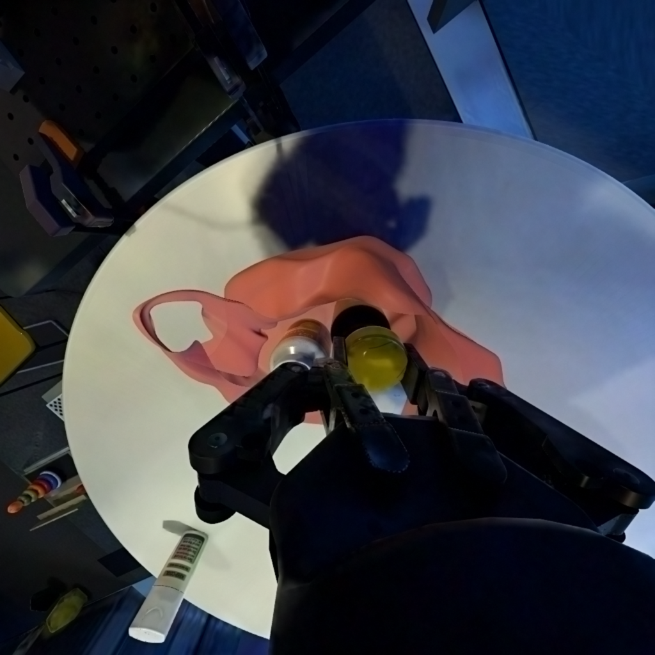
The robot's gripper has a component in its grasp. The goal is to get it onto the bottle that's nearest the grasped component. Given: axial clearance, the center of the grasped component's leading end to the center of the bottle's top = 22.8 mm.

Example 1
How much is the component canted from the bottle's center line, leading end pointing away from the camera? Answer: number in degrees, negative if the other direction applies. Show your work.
Leading end at [371, 353]
10 mm back along its center line: [373, 362]
If it were straight, that would be at [373, 360]
The difference has a component of 2.7 px away from the camera
At about 1.5 px/mm, that's 2.7 / 1.5 = 1.8 mm
Its rear end leans asin(1.8 / 10) = 10° that way, so its leading end points toward the camera
Answer: -10

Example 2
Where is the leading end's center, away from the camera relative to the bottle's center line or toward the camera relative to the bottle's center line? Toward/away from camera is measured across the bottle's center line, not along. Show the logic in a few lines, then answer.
Leading end at [371, 353], bottle at [362, 346]
Gap along the axis ≈ 22.8 mm
Pushed straight on, it lands at [368, 340]
Its miss has a component of 5.0 px toward the camera
Scale that way ≈ 1.28 px/mm
Offset = 5.0 / 1.28 = 3.9 mm
Answer: Toward

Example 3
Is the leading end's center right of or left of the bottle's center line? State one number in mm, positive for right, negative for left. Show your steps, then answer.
Leading end at [371, 353], bottle at [362, 346]
Gap along the axis ≈ 22.8 mm
Pushed straight on, it lands at [368, 340]
Its miss has a component of 7.5 px right
Scale that way ≈ 1.39 px/mm
Offset = 7.5 / 1.39 = 5.4 mm
Answer: 5.4

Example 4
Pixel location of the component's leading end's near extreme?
[366, 326]

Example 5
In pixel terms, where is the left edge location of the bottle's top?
[340, 350]

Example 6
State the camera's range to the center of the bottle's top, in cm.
19.0 cm

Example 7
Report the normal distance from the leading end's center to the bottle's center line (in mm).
6.7 mm

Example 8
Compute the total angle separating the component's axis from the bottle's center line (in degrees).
11°
